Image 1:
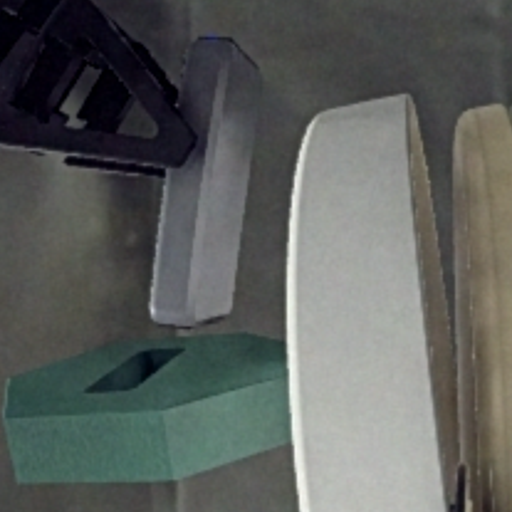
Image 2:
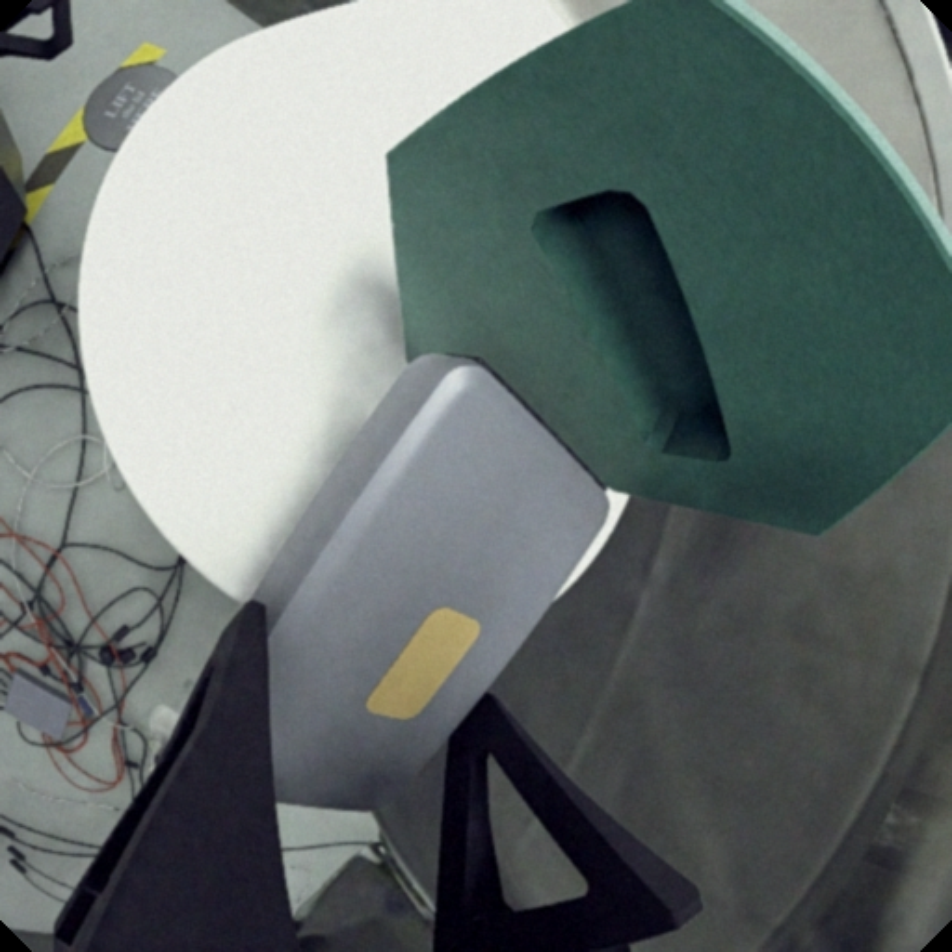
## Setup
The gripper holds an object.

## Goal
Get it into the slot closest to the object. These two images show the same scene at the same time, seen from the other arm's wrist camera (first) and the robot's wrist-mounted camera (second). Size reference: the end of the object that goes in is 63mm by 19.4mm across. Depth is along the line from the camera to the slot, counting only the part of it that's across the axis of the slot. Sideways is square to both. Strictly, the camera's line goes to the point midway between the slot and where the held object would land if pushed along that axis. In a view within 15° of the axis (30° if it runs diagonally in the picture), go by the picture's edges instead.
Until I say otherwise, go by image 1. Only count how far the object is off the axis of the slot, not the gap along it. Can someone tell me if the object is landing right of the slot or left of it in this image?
It's landing right of it.

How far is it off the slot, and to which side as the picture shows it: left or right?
26 mm to the right

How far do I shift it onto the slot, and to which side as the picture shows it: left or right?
26 mm to the left

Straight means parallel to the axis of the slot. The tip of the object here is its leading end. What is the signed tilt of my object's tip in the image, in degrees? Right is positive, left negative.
-13°

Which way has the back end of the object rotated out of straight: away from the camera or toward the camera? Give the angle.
Away from the camera, 4°
